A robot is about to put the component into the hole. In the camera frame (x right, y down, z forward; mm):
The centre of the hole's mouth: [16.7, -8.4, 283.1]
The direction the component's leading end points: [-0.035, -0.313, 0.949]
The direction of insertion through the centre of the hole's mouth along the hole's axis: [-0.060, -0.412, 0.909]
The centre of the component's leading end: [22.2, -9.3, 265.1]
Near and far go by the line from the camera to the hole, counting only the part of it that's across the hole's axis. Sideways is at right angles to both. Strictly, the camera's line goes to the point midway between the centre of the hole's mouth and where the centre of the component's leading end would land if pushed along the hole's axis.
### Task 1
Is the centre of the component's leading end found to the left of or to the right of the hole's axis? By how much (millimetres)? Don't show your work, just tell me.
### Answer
right, 6.9 mm
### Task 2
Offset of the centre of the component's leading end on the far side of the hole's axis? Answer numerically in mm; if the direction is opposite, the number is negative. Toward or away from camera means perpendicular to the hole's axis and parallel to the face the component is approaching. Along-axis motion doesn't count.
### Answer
-6.4
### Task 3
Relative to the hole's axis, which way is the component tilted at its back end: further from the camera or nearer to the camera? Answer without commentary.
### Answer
nearer
